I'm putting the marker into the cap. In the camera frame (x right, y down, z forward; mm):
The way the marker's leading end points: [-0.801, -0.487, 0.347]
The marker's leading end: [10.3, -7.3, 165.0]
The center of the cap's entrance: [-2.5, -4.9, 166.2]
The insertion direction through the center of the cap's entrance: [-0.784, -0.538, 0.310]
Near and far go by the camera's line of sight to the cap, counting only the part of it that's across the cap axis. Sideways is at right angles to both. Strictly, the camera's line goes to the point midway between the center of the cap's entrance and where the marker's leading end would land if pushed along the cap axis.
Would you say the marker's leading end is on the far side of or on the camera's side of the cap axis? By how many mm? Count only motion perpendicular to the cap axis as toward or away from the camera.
2.1 mm to the far side

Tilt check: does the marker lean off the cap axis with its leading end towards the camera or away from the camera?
Away

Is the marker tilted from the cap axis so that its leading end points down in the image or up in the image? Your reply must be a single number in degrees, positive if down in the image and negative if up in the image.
3

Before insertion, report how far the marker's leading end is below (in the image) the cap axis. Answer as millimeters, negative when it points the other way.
-9.1
